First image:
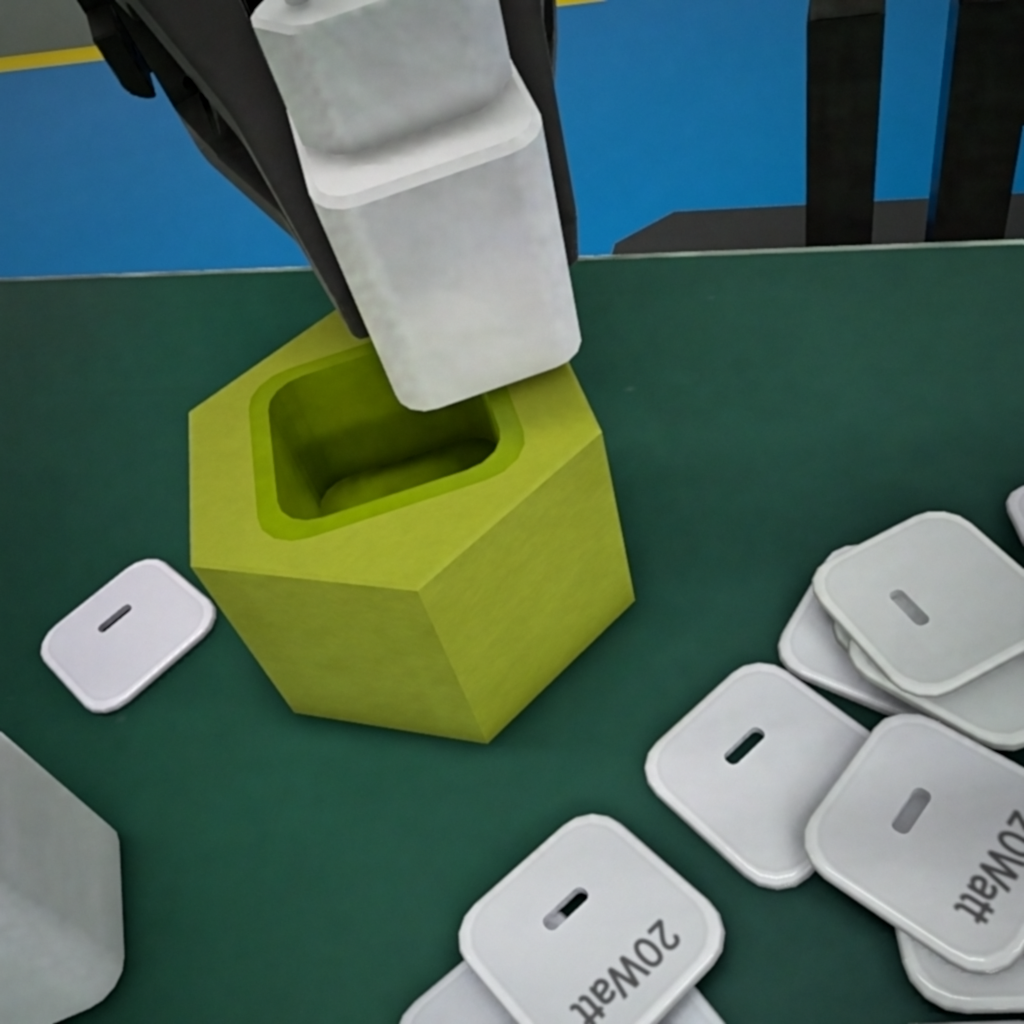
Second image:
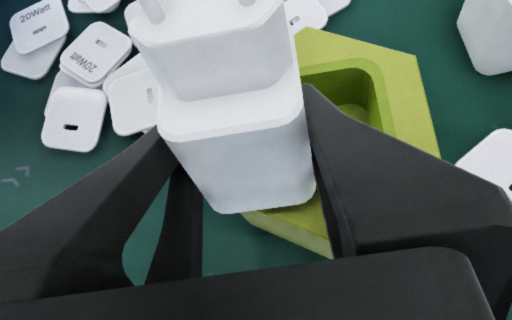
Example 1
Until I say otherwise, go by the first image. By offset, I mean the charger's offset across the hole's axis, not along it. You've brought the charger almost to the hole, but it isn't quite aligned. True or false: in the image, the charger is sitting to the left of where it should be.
False
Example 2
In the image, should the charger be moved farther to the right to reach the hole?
No
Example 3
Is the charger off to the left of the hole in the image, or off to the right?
It's off to the right.
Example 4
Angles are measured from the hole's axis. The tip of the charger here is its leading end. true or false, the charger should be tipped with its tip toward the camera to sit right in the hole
true
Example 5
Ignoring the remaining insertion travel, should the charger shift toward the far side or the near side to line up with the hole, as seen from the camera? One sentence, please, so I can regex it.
It should shift toward the near side.
